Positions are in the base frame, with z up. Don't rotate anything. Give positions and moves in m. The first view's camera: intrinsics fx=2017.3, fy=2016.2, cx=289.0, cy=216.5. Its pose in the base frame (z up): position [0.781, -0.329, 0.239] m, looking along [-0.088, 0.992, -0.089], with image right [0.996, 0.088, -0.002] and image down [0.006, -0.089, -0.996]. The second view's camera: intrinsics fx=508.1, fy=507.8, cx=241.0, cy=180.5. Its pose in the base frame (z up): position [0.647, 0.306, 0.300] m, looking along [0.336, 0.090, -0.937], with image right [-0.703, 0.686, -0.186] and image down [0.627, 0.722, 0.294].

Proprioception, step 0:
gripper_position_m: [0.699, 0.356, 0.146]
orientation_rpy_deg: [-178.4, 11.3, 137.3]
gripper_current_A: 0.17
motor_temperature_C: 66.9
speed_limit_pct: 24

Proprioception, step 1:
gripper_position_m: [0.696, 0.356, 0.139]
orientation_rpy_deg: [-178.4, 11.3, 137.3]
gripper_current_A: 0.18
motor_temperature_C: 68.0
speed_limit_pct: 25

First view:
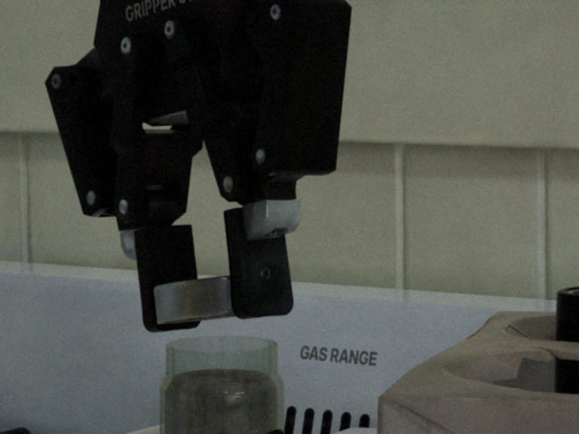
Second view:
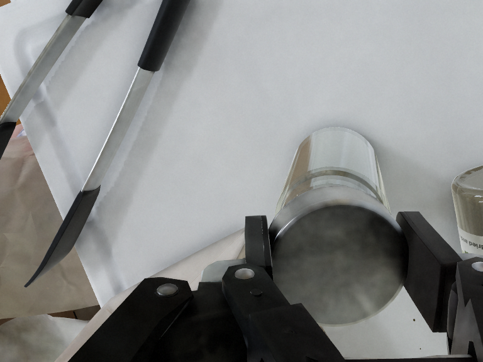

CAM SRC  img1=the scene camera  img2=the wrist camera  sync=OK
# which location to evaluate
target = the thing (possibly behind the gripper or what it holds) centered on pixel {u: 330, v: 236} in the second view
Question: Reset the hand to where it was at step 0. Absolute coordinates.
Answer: [0.699, 0.356, 0.146]
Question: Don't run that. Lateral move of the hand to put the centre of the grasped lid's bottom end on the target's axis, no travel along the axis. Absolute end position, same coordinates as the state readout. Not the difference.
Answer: [0.696, 0.356, 0.139]
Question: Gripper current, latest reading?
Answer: 0.18 A
